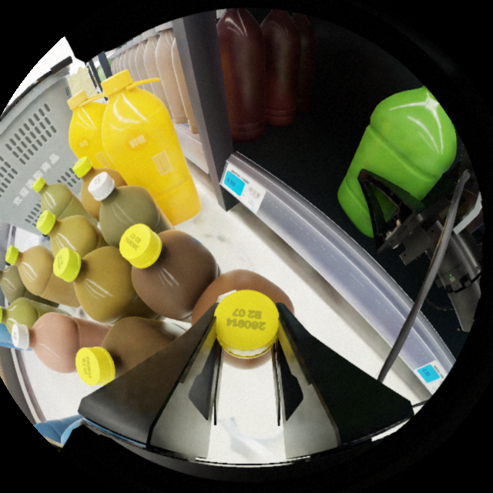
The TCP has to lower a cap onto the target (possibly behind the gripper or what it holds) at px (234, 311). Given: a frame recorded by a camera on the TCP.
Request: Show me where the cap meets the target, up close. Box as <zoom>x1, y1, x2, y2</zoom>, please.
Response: <zoom>190, 280, 310, 400</zoom>
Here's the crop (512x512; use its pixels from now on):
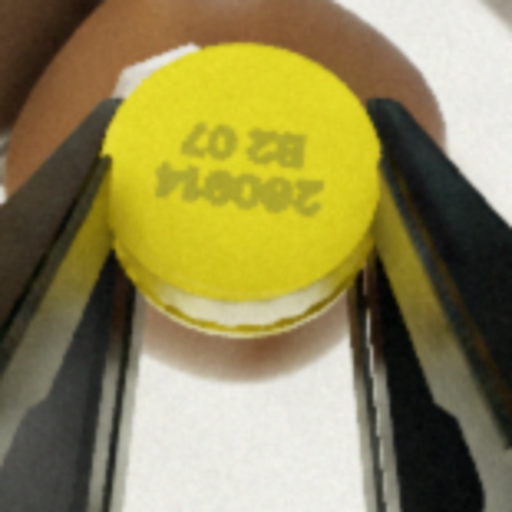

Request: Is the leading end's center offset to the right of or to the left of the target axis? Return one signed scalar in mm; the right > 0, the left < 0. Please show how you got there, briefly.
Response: Leading end at (242, 210), target at (187, 135)
Gap along the axis ≈ 8.3 mm
Pushed straight on, it lands at (245, 210)
Its miss has a component of 58.5 px to the right
Scale that way ≈ 7.61 px/mm
Offset = 58.5 / 7.61 = 7.7 mm
=> +7.7

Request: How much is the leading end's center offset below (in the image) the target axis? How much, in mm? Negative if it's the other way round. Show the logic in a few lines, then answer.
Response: Leading end at (242, 210), target at (187, 135)
Gap along the axis ≈ 8.3 mm
Pushed straight on, it lands at (245, 210)
Its miss has a component of 74.8 px toward the bottom of the picture
Scale that way ≈ 7.39 px/mm
Offset = 74.8 / 7.39 = 10.1 mm
=> +10.1

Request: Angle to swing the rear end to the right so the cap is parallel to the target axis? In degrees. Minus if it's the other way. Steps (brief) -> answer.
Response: Leading end at (242, 210)
10 mm back along its center line: (241, 184)
If it were straight, that would be at (238, 209)
The difference has a component of 3.1 px to the right
At about 9.19 px/mm, that's 3.1 / 9.19 = 0.3 mm
Its rear end leans asin(0.3 / 10) = 2° that way, so its leading end points to the left
=> -2

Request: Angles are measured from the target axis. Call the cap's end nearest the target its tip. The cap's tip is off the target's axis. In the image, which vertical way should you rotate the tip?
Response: Up

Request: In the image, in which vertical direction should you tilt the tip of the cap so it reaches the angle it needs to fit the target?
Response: Up
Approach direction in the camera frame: [0.05, 0.42, 0.90]
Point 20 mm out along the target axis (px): (167, 117)
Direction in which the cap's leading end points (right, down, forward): [0.01, 0.66, 0.75]
